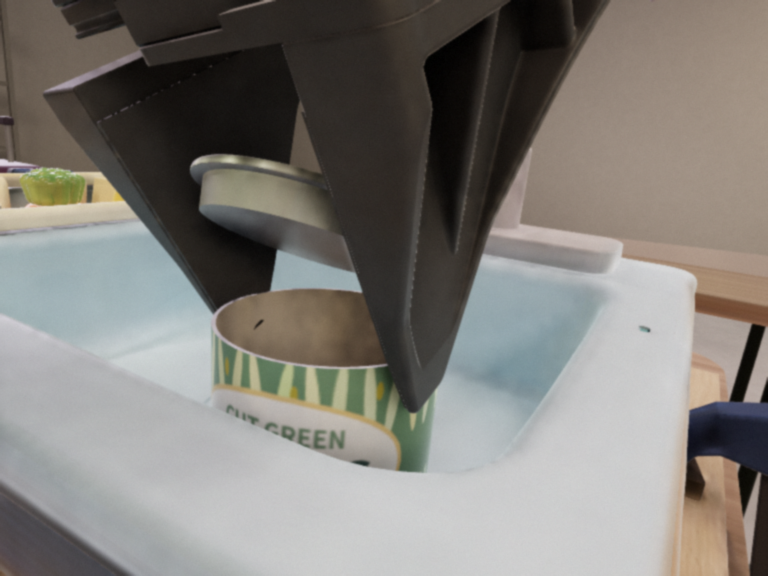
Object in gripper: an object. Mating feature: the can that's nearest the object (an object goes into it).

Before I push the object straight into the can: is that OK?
Not yet. Tilt the object's top 13° left and 21° closer to the camera, pivoting on its lower end. Move the object 5.4 mm right and 5.3 mm farther from the camera. Then slide it straight in.
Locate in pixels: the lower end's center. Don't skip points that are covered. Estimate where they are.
(314, 247)
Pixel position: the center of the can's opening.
(330, 320)
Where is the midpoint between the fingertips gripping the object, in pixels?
(324, 356)
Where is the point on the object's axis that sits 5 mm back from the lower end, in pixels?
(320, 228)
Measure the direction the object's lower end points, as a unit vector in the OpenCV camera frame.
[-0.28, 0.95, -0.11]
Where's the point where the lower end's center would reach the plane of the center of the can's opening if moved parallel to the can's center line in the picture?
(310, 326)
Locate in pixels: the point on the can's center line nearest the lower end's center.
(335, 244)
